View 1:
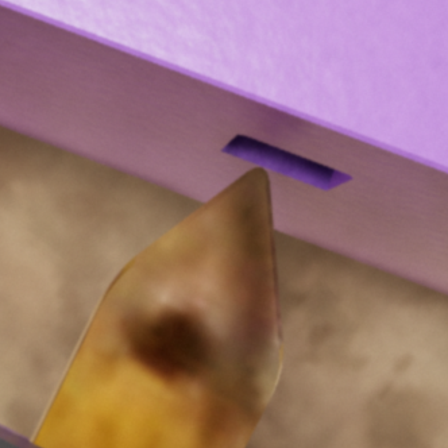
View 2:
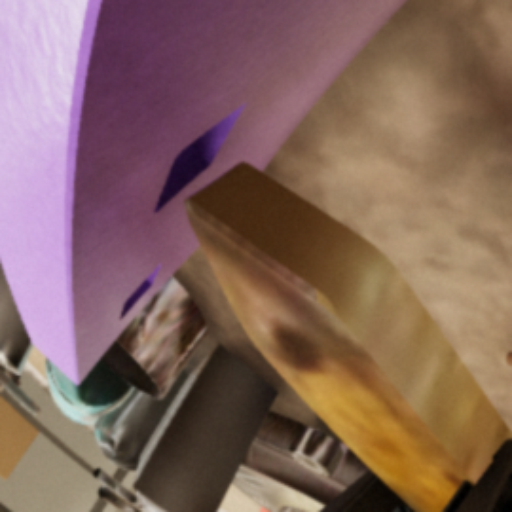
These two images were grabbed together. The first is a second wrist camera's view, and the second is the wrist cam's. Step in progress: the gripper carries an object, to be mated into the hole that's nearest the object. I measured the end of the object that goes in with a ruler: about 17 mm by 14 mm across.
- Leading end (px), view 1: (252, 177)
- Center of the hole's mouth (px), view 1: (284, 163)
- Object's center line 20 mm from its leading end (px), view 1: (200, 290)
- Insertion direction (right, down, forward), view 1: [0.36, -0.93, 0.02]
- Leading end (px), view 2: (211, 180)
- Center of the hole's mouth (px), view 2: (196, 160)
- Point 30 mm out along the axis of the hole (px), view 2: (331, 286)
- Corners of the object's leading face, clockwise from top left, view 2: (185, 196), (244, 157), (236, 166), (178, 206)
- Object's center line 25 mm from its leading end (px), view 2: (303, 296)
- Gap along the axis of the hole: 3.5 mm
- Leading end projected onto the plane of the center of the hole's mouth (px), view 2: (197, 166)
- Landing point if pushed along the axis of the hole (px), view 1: (260, 156)
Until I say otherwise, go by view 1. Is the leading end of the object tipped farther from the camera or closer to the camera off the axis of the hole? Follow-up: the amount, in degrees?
8° farther
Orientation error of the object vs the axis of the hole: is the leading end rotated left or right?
Right
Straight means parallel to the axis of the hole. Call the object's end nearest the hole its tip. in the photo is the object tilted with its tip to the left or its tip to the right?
right
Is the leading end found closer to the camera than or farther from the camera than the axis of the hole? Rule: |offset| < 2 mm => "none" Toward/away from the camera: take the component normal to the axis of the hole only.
none
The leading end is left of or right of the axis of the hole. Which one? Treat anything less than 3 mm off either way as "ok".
Left
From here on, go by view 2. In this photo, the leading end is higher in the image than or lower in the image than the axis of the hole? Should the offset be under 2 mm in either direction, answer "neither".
neither
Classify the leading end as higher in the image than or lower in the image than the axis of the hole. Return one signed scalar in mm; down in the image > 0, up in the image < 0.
+0.6
